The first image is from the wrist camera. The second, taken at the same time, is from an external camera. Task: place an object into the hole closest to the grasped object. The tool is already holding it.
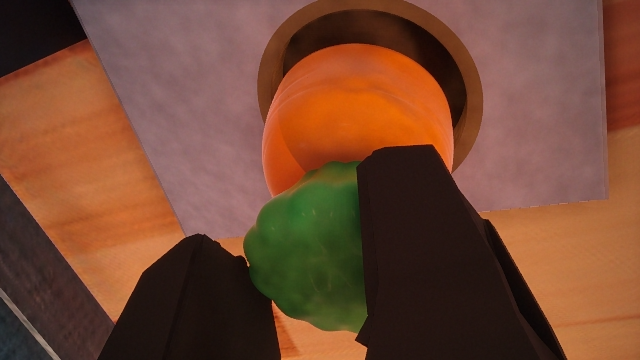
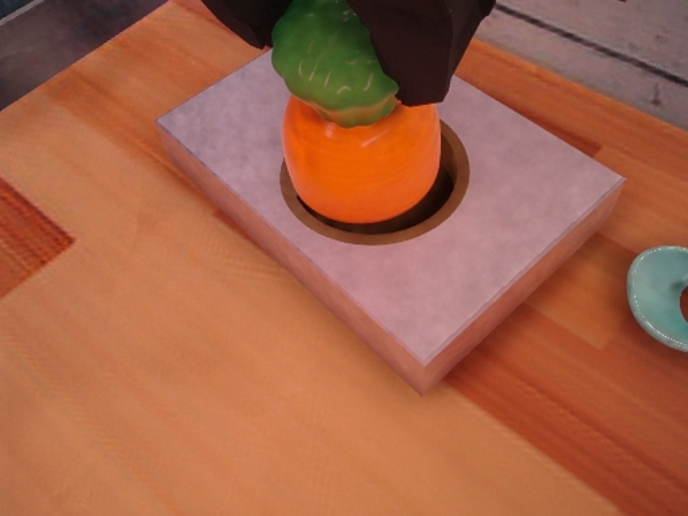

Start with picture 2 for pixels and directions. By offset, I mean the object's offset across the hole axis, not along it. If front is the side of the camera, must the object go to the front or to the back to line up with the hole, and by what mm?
To the back, 0.6 mm.

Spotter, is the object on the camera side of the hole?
Yes

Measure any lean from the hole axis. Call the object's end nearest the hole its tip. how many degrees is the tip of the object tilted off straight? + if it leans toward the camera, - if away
-6°

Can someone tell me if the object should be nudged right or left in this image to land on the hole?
It should be nudged right.

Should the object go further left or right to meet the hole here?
right

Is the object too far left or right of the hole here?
left

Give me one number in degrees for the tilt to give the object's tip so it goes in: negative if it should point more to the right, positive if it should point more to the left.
+2°

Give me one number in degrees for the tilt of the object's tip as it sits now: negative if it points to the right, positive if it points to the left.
-2°

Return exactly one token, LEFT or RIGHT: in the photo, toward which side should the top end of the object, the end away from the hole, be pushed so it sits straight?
RIGHT
